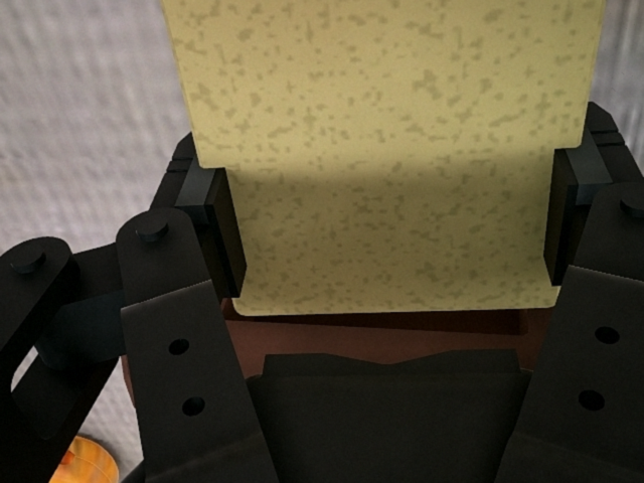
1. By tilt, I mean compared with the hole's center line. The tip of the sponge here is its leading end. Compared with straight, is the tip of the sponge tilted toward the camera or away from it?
The tip is tilted 5° toward the camera.

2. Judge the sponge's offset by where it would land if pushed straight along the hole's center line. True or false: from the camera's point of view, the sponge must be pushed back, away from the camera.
True

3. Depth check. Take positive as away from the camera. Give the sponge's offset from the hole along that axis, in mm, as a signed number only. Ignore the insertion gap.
-3

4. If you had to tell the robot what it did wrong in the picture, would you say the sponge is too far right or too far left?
I'd say it's too far right.

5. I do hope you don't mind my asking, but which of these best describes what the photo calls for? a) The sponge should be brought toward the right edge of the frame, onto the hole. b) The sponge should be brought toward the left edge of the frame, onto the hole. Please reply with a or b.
b

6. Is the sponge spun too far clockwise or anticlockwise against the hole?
anticlockwise

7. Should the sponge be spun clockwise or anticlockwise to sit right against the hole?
clockwise

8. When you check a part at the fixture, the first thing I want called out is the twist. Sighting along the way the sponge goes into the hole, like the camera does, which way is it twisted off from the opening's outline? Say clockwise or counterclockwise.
counterclockwise
